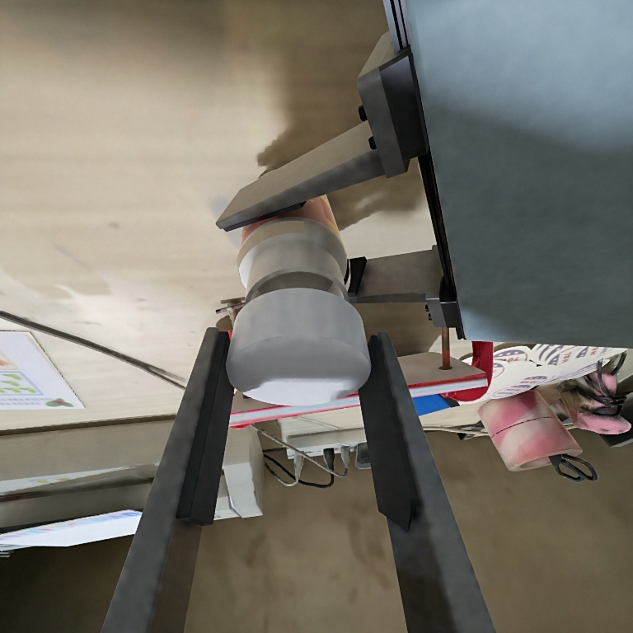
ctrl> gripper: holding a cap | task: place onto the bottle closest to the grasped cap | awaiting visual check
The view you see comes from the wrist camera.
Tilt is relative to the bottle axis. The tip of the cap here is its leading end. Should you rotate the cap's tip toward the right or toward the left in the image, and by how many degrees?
Toward the left, 5.0°
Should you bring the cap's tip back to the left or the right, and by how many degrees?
The left, 5.0°
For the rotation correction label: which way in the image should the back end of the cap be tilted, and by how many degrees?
Right, 5.0°
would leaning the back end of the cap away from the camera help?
no
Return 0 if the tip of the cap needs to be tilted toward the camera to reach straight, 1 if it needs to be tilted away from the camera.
1
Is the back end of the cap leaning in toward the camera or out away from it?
away
